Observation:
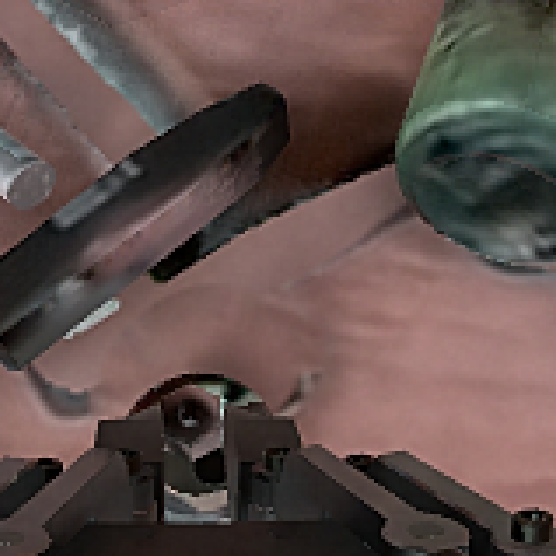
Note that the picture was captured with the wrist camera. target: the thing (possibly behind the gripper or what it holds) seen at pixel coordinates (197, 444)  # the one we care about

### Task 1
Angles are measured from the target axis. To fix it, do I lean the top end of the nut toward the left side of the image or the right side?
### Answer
Left side
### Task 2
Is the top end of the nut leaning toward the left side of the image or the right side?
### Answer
Right side
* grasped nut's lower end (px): (190,431)
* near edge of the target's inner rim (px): (212,493)
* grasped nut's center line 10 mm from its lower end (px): (190,412)
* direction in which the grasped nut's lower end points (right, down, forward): [0.00, 0.66, 0.75]
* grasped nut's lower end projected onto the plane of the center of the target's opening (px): (191,437)
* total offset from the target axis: 2 mm
